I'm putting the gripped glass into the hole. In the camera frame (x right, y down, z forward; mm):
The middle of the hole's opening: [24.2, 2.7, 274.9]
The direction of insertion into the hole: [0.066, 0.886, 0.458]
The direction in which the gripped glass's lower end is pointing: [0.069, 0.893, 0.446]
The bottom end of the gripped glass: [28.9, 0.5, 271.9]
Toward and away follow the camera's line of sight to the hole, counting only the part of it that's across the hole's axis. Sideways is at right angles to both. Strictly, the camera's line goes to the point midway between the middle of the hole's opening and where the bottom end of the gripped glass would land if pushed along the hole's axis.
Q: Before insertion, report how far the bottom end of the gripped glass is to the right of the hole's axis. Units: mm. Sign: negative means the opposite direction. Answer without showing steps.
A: +5
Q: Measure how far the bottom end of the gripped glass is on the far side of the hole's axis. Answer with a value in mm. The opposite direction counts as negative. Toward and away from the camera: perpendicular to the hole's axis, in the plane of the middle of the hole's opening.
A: -1
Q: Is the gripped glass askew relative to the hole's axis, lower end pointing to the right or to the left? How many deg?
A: 0°
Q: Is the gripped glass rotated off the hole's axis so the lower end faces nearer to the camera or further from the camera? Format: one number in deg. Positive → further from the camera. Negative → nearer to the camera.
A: -1
